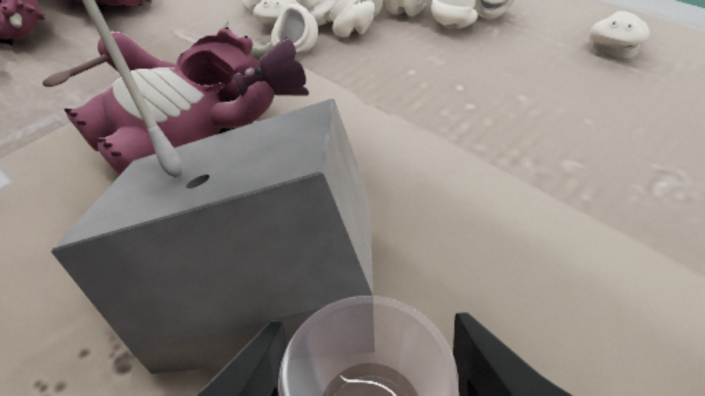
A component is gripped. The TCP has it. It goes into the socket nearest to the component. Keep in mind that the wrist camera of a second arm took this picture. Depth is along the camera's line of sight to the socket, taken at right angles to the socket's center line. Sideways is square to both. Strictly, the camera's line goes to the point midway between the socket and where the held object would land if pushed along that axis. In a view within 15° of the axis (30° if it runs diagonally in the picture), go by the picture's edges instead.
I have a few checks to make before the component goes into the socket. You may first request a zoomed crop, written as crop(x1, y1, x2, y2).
crop(80, 50, 230, 200)
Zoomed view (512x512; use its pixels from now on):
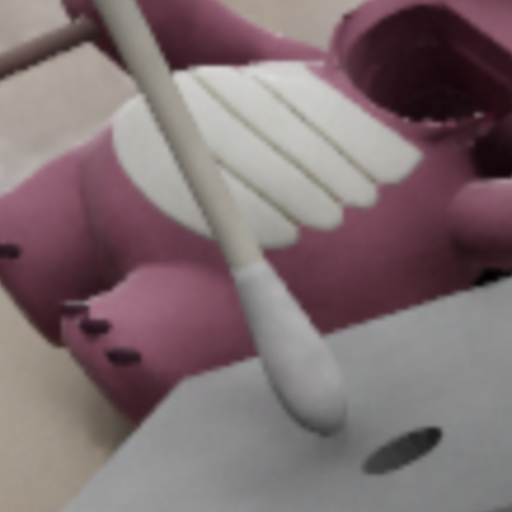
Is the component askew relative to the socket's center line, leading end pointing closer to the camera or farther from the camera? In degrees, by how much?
closer, 6°
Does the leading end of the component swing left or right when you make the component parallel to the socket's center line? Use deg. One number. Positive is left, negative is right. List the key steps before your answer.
Leading end at (333, 434)
30 mm back along its center line: (139, 51)
If it were straight, that would be at (118, 61)
The difference has a component of 22.8 px right
At about 15.27 px/mm, that's 22.8 / 15.27 = 1.5 mm
Its back end leans asin(1.5 / 30) = 3° that way, so its leading end points left
So: -3
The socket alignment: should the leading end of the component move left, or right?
right
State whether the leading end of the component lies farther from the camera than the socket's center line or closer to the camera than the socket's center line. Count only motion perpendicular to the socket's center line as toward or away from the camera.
farther
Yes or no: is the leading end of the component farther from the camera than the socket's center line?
yes
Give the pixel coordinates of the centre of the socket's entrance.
(402, 450)
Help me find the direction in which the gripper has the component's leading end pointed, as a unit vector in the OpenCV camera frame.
[0.31, 0.87, 0.38]
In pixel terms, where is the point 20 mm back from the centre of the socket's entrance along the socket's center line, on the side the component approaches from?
(262, 198)
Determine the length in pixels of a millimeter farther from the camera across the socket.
4.7
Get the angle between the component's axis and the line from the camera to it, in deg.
78°
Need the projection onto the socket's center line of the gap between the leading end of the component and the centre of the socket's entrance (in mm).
0.2 mm
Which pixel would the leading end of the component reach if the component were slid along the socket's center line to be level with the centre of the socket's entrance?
(335, 436)
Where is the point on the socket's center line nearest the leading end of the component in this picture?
(401, 447)
